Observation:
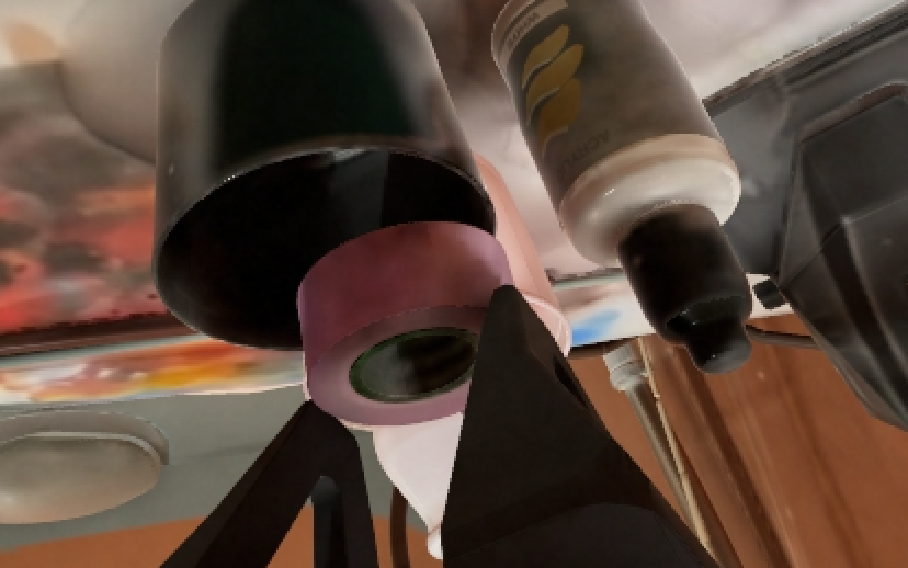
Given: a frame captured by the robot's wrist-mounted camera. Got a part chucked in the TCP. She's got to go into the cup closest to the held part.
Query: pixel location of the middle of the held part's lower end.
(403, 287)
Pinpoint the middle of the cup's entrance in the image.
(329, 261)
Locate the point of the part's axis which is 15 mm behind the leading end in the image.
(419, 353)
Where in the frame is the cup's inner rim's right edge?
(492, 228)
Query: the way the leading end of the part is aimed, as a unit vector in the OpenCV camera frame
[-0.17, -0.71, 0.68]
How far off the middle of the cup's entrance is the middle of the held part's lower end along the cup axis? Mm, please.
1.4 mm
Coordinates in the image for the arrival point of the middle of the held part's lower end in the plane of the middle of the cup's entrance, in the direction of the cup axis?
(402, 281)
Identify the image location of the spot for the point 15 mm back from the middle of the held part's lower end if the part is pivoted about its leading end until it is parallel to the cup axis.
(419, 354)
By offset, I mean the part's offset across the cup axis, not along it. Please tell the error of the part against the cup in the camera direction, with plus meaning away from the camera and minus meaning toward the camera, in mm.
+11.8 mm
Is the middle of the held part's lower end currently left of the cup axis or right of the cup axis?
Right
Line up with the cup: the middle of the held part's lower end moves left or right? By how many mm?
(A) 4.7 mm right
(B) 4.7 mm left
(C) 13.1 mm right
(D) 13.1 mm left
D
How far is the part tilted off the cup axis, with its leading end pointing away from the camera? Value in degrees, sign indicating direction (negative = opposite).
2
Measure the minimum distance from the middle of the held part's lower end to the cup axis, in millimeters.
17.7 mm
